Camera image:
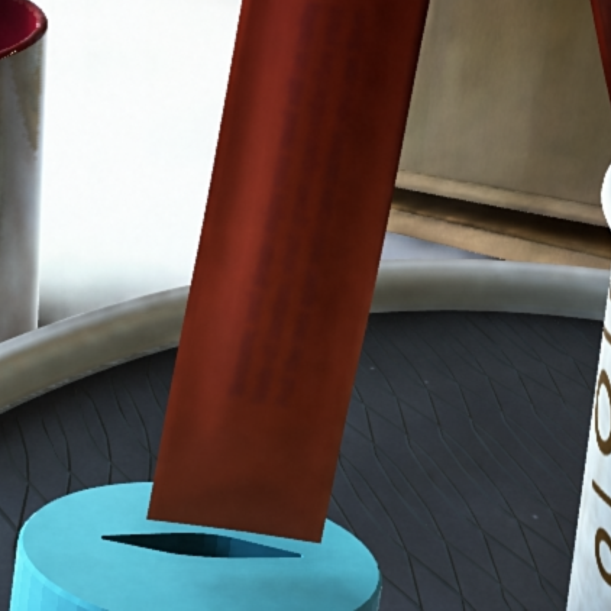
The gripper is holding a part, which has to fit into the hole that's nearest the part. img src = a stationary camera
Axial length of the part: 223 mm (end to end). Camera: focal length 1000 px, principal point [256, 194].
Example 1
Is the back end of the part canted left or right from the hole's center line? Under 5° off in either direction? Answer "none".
none

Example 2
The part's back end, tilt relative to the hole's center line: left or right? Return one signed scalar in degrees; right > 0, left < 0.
3.4

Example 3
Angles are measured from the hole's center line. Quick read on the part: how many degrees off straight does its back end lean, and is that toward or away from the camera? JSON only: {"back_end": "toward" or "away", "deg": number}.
{"back_end": "toward", "deg": 2.0}

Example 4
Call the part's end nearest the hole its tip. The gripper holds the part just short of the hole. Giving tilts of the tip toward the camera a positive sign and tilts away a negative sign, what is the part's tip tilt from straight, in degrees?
-2.0°

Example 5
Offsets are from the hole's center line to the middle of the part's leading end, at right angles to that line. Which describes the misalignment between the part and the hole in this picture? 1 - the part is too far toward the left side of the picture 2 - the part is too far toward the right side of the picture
2

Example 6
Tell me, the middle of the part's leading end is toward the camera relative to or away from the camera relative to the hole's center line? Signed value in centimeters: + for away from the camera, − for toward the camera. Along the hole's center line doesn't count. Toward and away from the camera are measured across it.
-0.49

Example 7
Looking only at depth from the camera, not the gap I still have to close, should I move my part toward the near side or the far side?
Toward the far side.

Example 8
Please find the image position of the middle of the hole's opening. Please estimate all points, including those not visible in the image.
[202, 544]

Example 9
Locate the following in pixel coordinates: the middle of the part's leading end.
[234, 531]

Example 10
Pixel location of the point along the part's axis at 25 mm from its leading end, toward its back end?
[266, 364]

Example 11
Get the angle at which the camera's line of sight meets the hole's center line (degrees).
68.0

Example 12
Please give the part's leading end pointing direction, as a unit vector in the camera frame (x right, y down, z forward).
[-0.18, 0.98, 0.08]

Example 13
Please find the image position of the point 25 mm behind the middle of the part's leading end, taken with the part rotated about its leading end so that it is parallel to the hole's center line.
[256, 361]

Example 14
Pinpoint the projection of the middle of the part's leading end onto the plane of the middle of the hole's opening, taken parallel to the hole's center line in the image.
[230, 561]
